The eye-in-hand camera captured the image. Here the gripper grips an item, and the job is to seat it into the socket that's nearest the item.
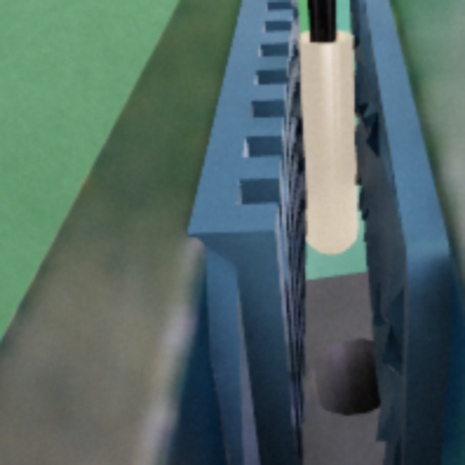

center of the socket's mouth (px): [355, 374]
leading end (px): [331, 244]
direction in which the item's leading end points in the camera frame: [0.03, 0.95, 0.30]
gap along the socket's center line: 19.2 mm
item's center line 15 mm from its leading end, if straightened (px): [309, 119]
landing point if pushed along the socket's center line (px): [355, 380]
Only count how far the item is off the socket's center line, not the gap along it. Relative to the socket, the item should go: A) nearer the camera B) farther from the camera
B
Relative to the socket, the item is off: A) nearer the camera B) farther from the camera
A
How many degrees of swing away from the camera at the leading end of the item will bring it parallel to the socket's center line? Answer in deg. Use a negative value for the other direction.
3.6
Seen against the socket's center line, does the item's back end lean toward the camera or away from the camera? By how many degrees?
3.6 degrees away
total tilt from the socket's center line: 7.5 degrees
